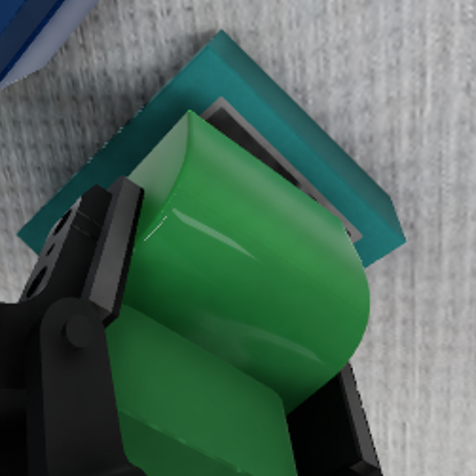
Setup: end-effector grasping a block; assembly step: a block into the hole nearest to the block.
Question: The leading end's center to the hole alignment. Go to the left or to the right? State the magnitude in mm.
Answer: right, 5.1 mm

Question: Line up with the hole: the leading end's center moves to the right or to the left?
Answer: right

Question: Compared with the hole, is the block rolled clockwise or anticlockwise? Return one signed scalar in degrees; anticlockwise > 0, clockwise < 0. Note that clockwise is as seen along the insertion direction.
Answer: 4

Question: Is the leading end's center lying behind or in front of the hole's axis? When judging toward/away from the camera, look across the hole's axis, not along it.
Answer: in front

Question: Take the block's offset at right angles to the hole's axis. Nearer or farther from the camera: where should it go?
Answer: farther

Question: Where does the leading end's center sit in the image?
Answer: [202, 235]

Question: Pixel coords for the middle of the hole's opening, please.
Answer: [222, 220]

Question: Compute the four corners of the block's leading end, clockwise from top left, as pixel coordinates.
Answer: [188, 107], [342, 221], [214, 340], [62, 250]

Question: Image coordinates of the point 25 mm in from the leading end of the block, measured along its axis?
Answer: [207, 303]

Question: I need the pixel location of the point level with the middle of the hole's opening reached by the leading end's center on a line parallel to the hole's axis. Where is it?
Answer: [214, 196]
